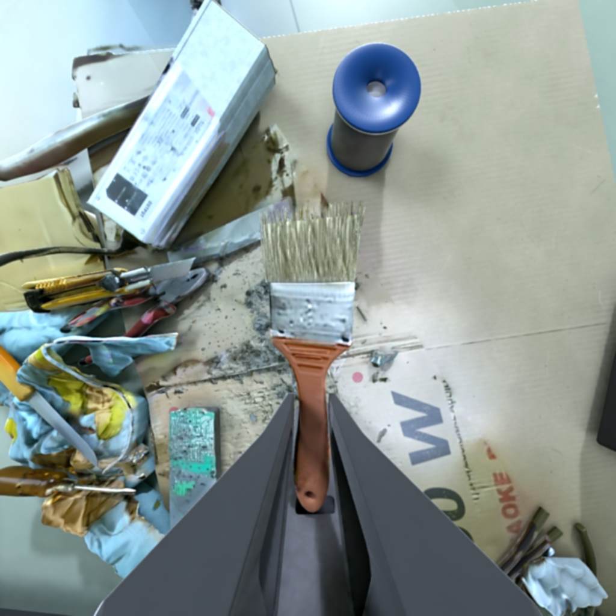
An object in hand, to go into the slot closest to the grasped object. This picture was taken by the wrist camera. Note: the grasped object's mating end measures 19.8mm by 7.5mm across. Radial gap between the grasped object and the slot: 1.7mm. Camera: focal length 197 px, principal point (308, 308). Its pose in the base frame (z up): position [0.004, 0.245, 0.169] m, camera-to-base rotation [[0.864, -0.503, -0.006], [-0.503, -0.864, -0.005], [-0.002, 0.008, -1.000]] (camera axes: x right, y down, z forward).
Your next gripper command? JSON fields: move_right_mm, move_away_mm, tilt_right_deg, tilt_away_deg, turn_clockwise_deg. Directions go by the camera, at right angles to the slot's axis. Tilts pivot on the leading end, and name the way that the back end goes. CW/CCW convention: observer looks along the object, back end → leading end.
{"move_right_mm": 2.0, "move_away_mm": 5.2, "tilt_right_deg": -1, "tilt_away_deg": 10, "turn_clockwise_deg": -13}
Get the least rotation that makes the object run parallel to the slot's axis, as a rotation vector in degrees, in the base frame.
[-8, 5, 0]
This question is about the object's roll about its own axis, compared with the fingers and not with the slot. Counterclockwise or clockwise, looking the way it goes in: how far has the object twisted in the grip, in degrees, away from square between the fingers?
clockwise, 12 degrees
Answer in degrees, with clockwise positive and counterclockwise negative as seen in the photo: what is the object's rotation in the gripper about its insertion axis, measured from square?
+12°
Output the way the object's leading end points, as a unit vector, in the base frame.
[-0.49, -0.86, -0.17]
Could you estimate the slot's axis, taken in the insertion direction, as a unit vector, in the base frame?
[-0.49, -0.87, 0.00]
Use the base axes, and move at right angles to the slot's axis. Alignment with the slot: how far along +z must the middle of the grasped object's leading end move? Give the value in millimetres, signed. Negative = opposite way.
-5
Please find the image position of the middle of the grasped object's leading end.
(311, 506)
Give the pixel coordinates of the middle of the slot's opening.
(315, 504)
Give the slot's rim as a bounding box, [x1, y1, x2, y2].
[295, 495, 335, 514]
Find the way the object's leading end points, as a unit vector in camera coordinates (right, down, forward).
[0.01, 0.98, 0.17]
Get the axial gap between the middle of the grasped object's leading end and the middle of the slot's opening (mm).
4 mm
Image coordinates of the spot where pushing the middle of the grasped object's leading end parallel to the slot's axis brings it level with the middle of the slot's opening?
(311, 513)
